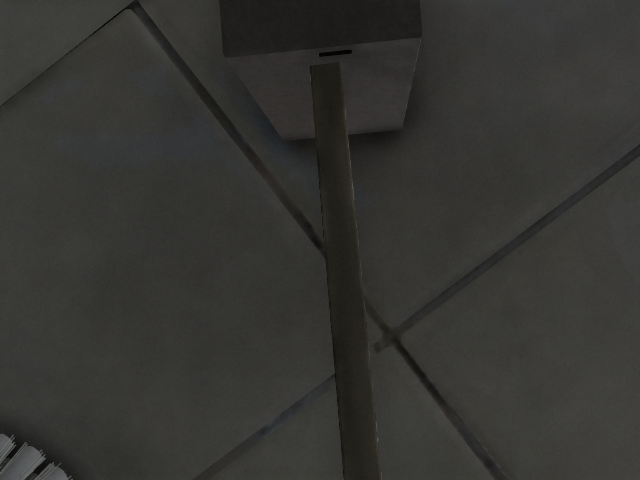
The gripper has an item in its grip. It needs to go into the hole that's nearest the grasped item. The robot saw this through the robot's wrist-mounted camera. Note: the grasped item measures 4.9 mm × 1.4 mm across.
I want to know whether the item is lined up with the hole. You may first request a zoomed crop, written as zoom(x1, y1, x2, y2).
zoom(190, 0, 470, 280)
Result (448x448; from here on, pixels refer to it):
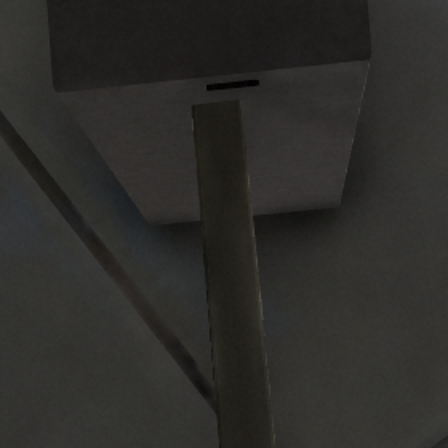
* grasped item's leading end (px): (216, 105)
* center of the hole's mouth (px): (232, 85)
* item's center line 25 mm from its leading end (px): (238, 348)
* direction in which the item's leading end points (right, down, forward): [-0.08, -0.95, 0.29]
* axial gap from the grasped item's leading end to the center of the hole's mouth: 3.3 mm
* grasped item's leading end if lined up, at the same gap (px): (234, 117)
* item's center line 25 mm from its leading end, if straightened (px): (237, 361)
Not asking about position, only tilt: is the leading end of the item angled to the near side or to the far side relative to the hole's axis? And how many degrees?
far side, 14°
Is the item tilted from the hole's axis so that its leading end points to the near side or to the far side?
far side
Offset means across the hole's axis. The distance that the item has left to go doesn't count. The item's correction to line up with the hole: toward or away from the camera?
Away
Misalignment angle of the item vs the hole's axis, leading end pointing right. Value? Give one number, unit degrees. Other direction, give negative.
-1
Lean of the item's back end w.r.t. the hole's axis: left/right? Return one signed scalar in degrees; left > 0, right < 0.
-1
